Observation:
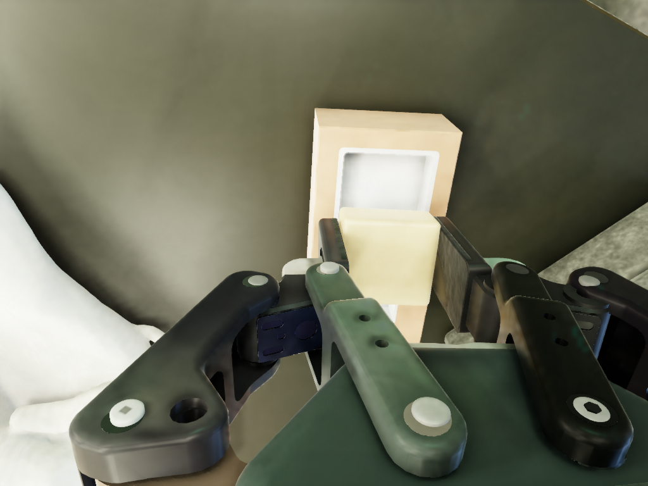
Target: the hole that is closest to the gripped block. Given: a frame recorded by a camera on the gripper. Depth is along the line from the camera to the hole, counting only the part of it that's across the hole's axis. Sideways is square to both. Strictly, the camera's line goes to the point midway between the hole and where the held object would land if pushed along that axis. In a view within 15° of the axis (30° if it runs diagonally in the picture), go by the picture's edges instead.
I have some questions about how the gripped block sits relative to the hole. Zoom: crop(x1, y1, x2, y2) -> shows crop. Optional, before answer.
crop(240, 130, 460, 350)
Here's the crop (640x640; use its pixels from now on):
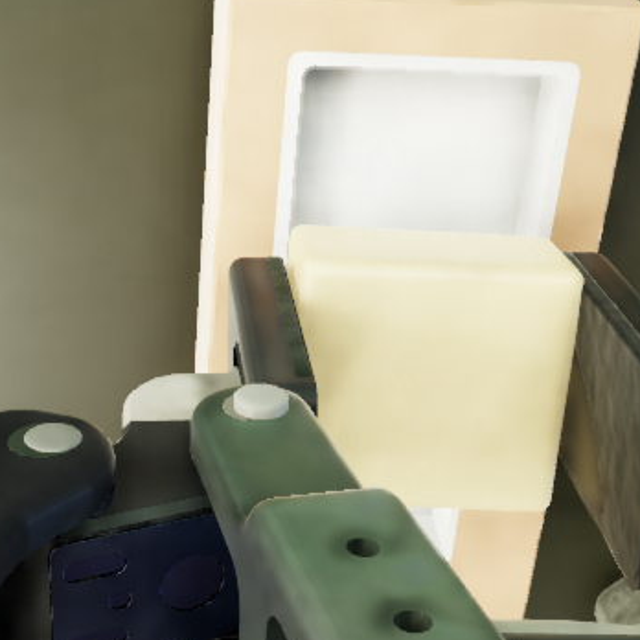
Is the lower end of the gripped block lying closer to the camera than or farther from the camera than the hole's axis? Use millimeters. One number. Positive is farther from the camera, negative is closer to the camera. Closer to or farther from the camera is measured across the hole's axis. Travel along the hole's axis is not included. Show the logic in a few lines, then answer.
Leading end at [408, 344], hole at [420, 186]
Gap along the axis ≈ 16.8 mm
Pushed straight in, it lands at [387, 283]
Its miss has a component of 78.0 px farther from the camera
Scale that way ≈ 6.74 px/mm
Offset = 78.0 / 6.74 = 11.6 mm
Answer: 11.6
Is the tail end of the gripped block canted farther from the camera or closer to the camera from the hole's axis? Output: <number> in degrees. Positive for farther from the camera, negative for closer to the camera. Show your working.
Leading end at [408, 344]
10 mm back along its center line: [422, 373]
If it were straight, that would be at [422, 385]
The difference has a component of 10.7 px closer to the camera
At about 7.18 px/mm, that's 10.7 / 7.18 = 1.5 mm
Its tail end leans asin(1.5 / 10) = 9° that way, so its leading end points farther from the camera
Answer: -9
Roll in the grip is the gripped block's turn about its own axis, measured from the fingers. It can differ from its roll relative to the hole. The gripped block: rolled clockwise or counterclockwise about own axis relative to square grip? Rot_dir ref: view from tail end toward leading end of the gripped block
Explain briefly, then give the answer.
Across its leading end, its midline runs from [280, 338] to [534, 349]
Square in the fingers, that would run from [280, 342] to [535, 345]
So it's rolled about 2° clockwise
Answer: Clockwise
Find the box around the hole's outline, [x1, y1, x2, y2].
[283, 64, 565, 296]
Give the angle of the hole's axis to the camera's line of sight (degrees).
25 deg
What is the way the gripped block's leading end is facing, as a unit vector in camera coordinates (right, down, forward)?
[-0.06, -0.34, 0.94]
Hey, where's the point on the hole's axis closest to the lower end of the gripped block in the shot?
[444, 241]
